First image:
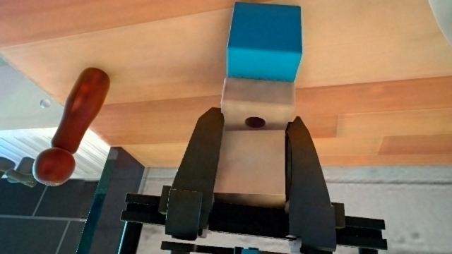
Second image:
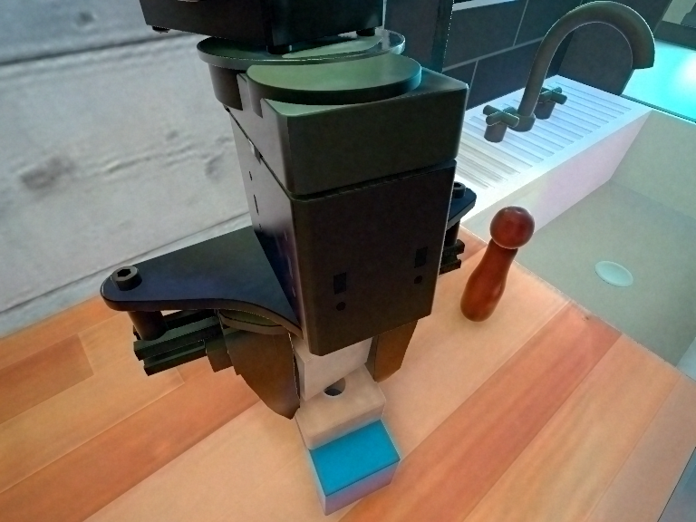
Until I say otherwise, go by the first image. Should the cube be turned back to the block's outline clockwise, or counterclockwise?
clockwise

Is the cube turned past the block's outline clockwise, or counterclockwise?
counterclockwise

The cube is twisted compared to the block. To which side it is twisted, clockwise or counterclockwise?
Counterclockwise

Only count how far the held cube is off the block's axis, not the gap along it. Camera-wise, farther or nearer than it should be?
Farther

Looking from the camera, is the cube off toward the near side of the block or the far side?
Far side

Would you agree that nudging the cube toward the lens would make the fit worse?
No

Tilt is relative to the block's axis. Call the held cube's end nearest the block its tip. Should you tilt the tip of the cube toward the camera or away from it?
toward
